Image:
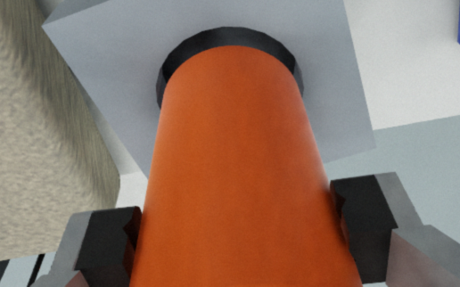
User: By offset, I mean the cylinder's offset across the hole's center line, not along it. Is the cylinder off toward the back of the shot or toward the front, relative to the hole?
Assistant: Toward the back
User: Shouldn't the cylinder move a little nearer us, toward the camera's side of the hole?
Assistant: Yes
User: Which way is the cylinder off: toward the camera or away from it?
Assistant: Away from the camera, 3 mm.
